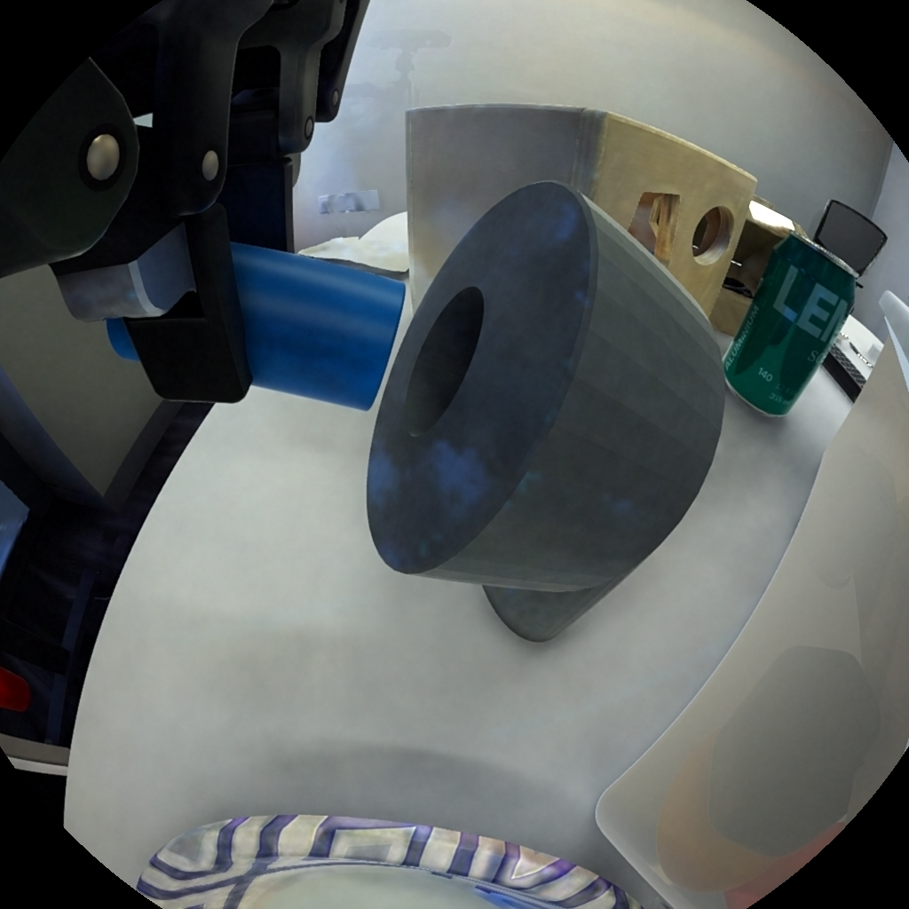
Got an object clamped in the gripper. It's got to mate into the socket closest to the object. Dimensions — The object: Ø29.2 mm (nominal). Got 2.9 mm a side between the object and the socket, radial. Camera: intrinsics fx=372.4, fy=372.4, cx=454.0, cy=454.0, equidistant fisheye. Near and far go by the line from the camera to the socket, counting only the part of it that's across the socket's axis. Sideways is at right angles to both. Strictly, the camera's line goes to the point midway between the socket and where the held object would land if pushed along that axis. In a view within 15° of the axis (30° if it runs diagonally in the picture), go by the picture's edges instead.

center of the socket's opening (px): [438, 359]
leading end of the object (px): [384, 347]
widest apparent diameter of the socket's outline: 161 px
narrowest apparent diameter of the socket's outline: 51 px
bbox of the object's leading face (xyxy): [367, 283, 406, 412]
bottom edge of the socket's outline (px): [408, 432]
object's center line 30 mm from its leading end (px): [253, 315]
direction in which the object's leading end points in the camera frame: [0.92, 0.20, 0.34]
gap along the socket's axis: 11.3 mm
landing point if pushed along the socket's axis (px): [430, 365]
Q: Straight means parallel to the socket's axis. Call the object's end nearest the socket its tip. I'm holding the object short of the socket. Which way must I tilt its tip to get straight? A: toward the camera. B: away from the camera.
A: B
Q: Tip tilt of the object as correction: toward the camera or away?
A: As correction, the tip should be tilted 4° away from the camera.
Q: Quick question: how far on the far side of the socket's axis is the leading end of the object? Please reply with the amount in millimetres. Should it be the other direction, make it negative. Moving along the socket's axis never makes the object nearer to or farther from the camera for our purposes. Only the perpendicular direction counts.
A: 3.7
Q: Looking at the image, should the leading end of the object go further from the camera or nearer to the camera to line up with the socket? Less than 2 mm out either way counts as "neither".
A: nearer
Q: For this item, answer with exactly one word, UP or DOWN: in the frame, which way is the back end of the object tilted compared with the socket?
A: DOWN
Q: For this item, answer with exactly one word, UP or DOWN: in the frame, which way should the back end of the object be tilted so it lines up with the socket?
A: UP
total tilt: 7°
